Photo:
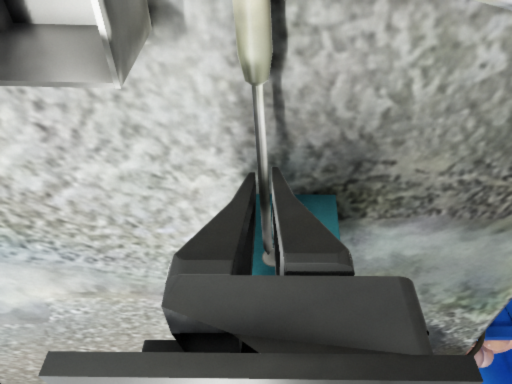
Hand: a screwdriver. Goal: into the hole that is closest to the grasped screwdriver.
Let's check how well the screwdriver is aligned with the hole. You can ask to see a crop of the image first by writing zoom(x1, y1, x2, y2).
zoom(210, 200, 310, 300)
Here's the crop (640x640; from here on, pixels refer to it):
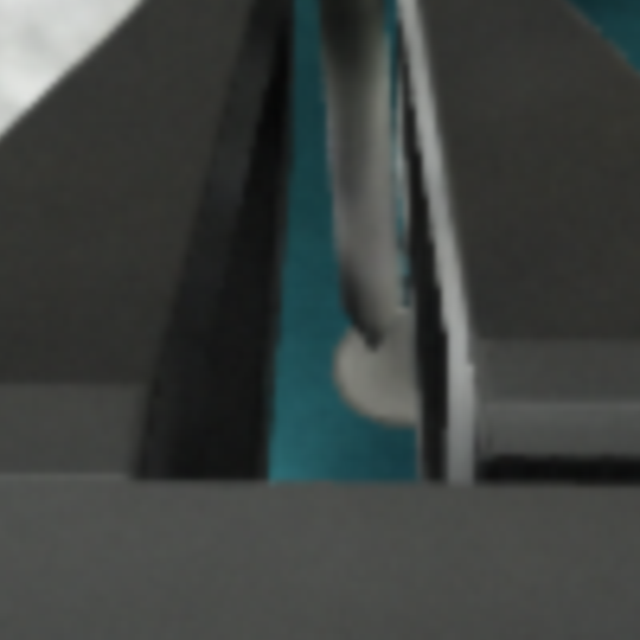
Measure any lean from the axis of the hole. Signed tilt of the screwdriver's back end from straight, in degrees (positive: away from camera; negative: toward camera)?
+15°
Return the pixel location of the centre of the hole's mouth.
[404, 365]
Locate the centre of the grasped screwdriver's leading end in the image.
[374, 348]
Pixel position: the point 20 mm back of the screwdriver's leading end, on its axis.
[361, 149]
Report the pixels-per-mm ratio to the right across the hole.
12.0
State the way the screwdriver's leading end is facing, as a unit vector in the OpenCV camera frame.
[0.07, 0.87, 0.50]
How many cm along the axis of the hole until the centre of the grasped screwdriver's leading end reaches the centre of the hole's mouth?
0.21 cm
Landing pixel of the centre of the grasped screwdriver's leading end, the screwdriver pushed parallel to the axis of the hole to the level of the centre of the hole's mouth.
[376, 362]
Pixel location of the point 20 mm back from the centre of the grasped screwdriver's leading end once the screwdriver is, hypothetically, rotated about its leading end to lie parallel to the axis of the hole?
[363, 195]
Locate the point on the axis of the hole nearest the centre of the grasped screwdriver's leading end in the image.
[403, 351]
